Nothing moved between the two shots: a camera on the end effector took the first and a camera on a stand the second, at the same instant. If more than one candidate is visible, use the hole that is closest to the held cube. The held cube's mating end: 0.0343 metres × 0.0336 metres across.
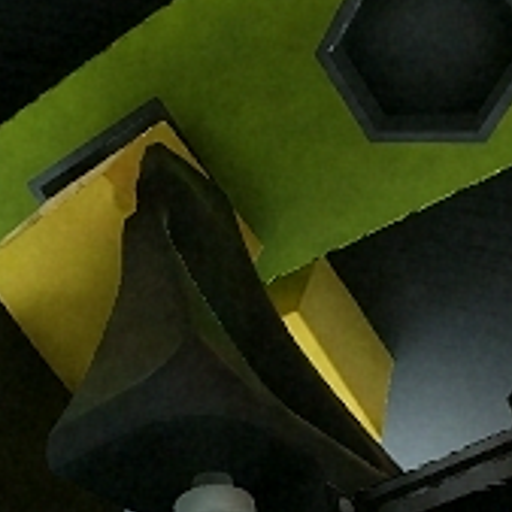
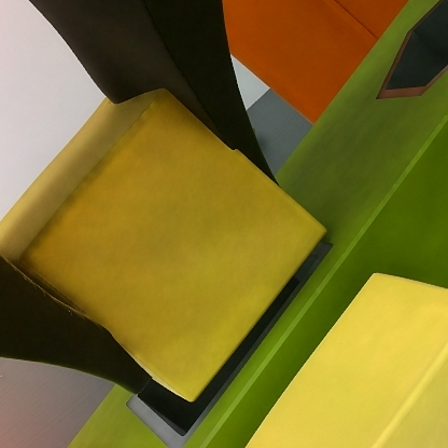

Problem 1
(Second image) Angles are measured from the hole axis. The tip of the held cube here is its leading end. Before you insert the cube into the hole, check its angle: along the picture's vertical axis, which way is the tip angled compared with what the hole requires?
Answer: Down

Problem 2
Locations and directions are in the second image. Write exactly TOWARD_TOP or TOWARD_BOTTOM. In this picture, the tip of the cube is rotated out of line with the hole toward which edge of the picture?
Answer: TOWARD_BOTTOM

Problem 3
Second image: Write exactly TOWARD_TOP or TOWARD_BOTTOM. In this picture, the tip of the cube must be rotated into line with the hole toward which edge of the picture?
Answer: TOWARD_TOP

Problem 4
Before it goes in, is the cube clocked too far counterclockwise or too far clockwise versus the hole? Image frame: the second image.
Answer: counterclockwise

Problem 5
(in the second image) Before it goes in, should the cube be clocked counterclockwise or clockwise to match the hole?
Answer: clockwise

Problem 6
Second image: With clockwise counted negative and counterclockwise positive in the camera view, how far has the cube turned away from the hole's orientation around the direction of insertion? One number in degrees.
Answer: +2°

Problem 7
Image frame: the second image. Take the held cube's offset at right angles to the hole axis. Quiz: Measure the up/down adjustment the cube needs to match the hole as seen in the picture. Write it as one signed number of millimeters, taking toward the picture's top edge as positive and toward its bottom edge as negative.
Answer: -4.0 mm

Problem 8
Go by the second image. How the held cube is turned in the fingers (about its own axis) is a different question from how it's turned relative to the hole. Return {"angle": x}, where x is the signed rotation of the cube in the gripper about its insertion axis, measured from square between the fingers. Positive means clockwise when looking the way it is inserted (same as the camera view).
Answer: {"angle": 2}

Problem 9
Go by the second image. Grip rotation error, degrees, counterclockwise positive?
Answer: -2°

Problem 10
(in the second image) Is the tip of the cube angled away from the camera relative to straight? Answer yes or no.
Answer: yes

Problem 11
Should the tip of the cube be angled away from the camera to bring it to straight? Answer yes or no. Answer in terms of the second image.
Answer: no

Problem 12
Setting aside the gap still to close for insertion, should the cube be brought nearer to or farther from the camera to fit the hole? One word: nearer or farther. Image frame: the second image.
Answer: farther

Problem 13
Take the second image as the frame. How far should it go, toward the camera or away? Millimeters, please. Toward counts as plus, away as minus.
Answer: -1.9 mm

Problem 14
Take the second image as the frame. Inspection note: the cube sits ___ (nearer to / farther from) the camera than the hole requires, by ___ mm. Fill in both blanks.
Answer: Nearer to, 1.9 mm
